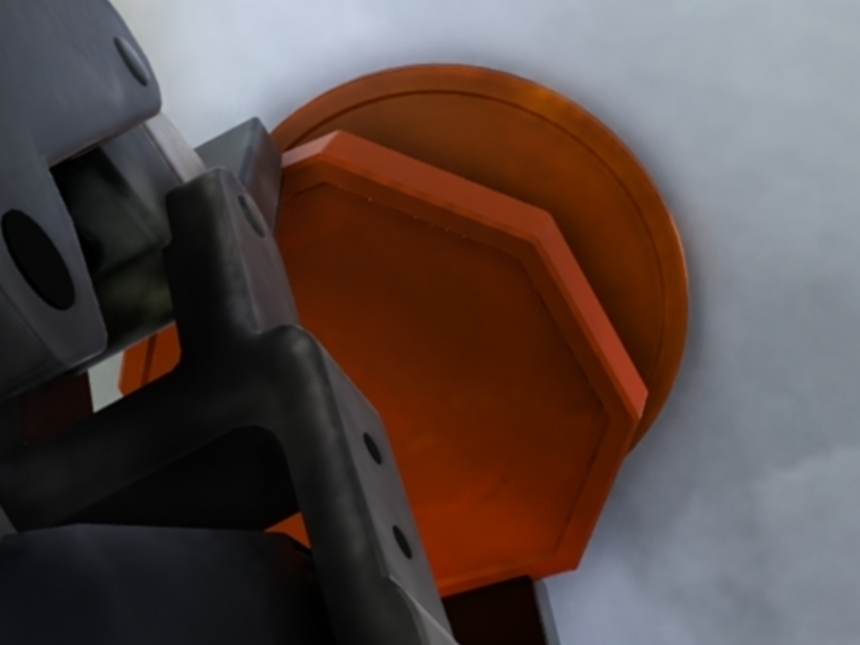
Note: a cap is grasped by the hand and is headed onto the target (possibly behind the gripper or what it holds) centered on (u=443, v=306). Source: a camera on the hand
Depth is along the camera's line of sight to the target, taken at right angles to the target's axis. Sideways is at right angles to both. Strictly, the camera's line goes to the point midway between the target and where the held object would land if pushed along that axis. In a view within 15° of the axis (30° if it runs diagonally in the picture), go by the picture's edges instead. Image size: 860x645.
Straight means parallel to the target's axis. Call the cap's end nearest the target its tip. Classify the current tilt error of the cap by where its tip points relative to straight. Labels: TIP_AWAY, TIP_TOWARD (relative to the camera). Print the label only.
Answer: TIP_TOWARD

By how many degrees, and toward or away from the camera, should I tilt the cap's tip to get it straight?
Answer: 12 degrees, away from the camera.

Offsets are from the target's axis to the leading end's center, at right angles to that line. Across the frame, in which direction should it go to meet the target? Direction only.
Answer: right

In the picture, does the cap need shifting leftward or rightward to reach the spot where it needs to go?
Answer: It needs shifting rightward.

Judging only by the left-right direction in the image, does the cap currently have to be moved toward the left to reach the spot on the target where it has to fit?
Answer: No

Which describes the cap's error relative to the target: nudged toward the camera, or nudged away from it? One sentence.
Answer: It's nudged away from the camera.

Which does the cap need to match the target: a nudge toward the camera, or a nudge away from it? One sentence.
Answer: It needs a nudge toward the camera.

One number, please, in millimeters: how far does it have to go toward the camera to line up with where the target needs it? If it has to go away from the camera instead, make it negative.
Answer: +6 mm
